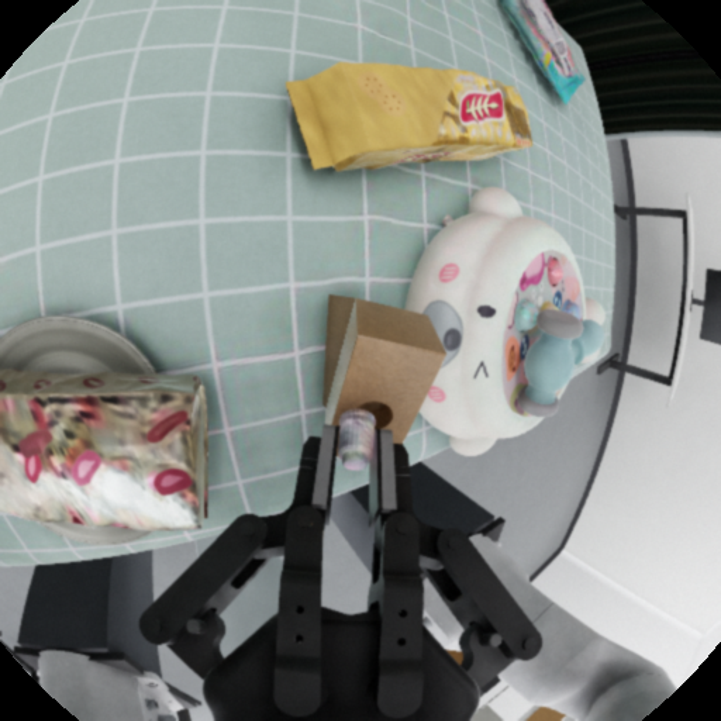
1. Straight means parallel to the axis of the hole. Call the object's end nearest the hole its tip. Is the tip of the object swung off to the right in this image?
Yes.
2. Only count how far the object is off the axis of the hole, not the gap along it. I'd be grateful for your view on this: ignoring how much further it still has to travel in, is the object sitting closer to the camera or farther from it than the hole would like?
closer
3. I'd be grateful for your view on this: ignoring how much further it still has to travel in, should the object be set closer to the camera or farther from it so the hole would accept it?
farther
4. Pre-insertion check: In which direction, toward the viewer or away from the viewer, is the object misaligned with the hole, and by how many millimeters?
Toward the viewer, 1.6 mm
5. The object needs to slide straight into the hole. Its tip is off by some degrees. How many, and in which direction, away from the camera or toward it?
4 degrees, toward the camera.
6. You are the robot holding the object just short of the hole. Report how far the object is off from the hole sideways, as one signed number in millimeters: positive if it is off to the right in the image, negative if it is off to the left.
-7.2 mm
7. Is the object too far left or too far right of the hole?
left
